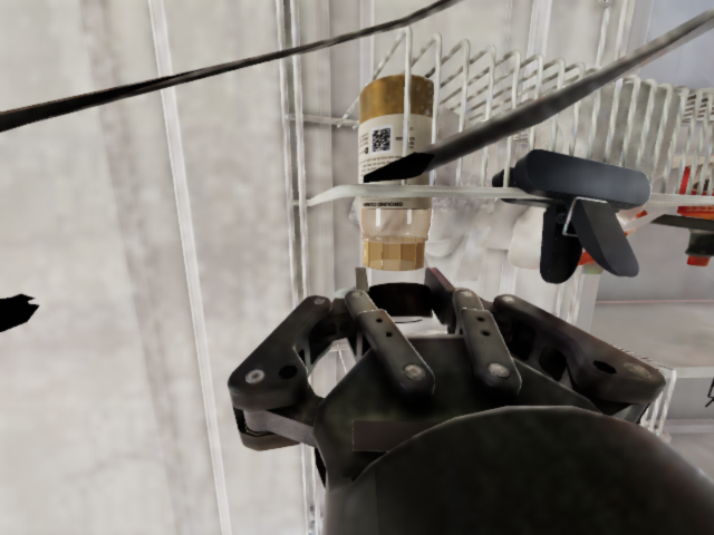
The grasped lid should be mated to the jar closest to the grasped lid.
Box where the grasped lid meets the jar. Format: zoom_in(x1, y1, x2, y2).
zoom_in(340, 240, 470, 370)
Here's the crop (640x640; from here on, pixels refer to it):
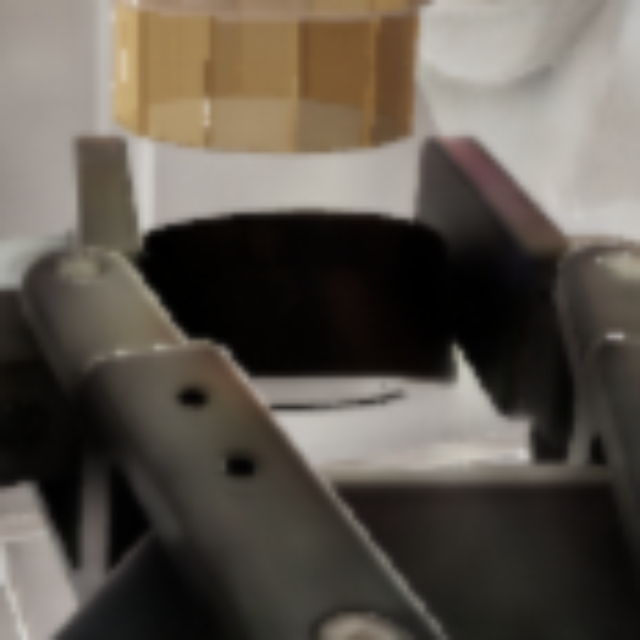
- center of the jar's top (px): (262, 122)
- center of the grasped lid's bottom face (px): (276, 251)
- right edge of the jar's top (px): (414, 126)
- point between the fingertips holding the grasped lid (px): (267, 195)
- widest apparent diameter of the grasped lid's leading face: 330 px
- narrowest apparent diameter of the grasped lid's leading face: 75 px
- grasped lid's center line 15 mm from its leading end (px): (282, 362)
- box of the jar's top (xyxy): [116, 96, 413, 154]
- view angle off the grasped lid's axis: 77°
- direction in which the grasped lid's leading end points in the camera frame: [0.00, -0.95, 0.32]
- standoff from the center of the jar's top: 18.7 mm
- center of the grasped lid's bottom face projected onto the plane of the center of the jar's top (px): (281, 117)
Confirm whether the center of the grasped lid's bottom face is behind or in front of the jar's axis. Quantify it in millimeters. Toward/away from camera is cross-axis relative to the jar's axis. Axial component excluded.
Hard to tell from this view: probably between 1.0 mm in front and 15.0 mm behind. I'd look again from closer, or from another side.
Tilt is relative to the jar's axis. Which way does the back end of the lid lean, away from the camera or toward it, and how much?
Toward the camera, 30 degrees.
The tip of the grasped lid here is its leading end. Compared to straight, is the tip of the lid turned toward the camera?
No
